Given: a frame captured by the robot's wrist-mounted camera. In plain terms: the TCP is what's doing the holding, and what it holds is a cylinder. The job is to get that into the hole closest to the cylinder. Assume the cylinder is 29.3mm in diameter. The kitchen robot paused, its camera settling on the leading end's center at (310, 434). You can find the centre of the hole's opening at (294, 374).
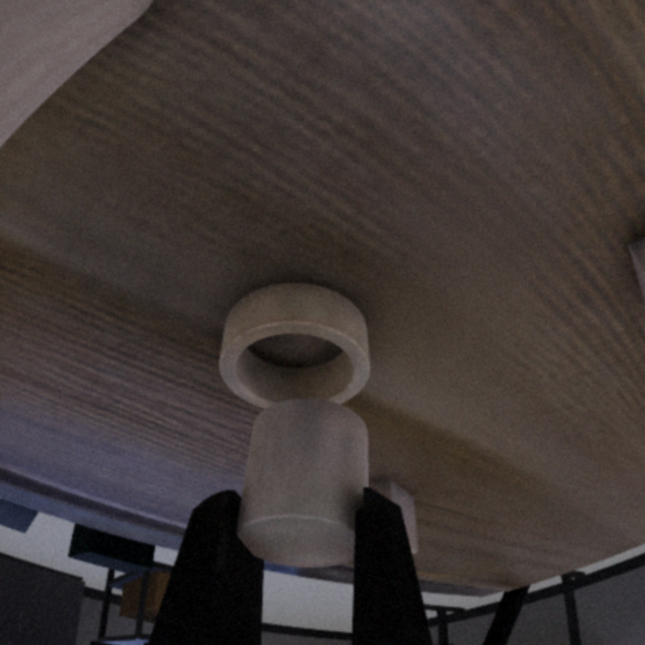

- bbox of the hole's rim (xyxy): [235, 335, 353, 406]
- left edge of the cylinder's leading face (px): (253, 430)
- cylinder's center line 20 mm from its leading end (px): (304, 503)
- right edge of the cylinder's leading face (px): (367, 437)
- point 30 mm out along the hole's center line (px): (290, 472)
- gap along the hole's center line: 19 mm
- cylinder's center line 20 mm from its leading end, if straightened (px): (309, 507)
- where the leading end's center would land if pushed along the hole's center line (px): (310, 374)

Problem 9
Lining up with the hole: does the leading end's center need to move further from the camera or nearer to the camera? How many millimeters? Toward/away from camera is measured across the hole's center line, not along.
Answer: 0 mm

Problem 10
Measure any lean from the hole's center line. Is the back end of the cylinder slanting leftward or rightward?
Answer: It slants leftward.

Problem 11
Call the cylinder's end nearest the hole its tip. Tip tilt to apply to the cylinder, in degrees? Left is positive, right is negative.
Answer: +3°

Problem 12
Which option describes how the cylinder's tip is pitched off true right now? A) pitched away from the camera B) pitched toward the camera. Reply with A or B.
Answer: A

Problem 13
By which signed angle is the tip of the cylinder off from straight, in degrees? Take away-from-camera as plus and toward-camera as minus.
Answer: +6°

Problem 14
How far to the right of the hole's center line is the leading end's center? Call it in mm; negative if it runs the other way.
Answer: 5
